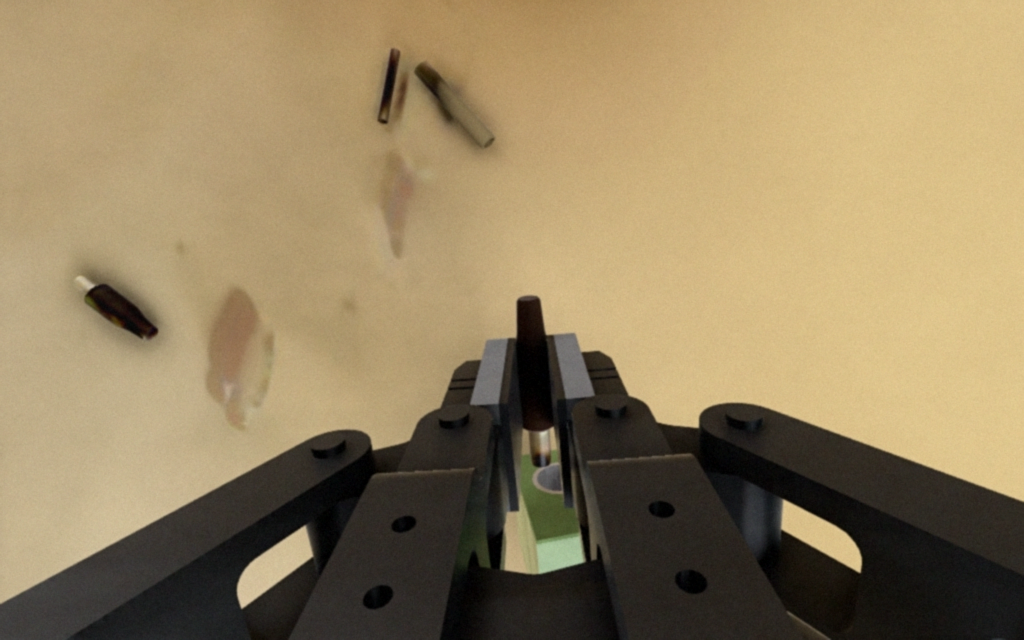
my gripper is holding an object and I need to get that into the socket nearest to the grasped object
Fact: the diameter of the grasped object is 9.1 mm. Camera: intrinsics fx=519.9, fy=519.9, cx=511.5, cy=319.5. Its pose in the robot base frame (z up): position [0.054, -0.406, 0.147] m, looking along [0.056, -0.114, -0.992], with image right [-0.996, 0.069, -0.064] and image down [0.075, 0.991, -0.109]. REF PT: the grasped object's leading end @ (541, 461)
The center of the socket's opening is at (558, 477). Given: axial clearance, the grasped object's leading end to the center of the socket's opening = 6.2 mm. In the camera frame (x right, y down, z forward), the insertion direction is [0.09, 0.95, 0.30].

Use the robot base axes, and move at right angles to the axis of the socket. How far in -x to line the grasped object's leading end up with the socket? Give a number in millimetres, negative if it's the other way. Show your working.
Move right ≈ 4.1 mm, along [-1.00, 0.00, 0.00]
Move away from the camera ≈ 1.9 mm, along [0.01, -0.41, -0.91]
x: 4.1 × -1.0 + 1.9 × 0.01 = -4.1 mm
Final answer: +4.1
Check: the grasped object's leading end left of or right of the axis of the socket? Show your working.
Leading end at (541, 461), socket at (558, 477)
Gap along the axis ≈ 6.2 mm
Pushed straight in, it lands at (543, 482)
Its miss has a component of 15.9 px left
Scale that way ≈ 3.86 px/mm
Offset = 15.9 / 3.86 = 4.1 mm
Final answer: left
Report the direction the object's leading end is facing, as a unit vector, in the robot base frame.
[0.00, 0.91, -0.40]
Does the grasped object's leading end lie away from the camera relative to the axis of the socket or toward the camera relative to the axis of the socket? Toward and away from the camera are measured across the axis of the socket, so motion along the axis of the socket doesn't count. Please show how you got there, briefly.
Leading end at (541, 461), socket at (558, 477)
Gap along the axis ≈ 6.2 mm
Pushed straight in, it lands at (543, 482)
Its miss has a component of 4.5 px toward the camera
Scale that way ≈ 2.31 px/mm
Offset = 4.5 / 2.31 = 1.9 mm
Final answer: toward
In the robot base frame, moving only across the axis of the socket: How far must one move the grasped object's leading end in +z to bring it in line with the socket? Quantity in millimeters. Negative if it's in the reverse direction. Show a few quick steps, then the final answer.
Move right ≈ 4.1 mm, along [-1.00, 0.00, 0.00]
Move away from the camera ≈ 1.9 mm, along [0.01, -0.41, -0.91]
z: 4.1 × 0.0 + 1.9 × -0.91 = -1.7 mm
Final answer: -1.7
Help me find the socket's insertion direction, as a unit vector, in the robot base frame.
[0.00, 0.91, -0.41]
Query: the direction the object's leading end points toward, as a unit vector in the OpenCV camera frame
[0.09, 0.95, 0.30]
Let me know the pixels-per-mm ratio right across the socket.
3.8
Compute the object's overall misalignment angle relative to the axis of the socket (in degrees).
0°
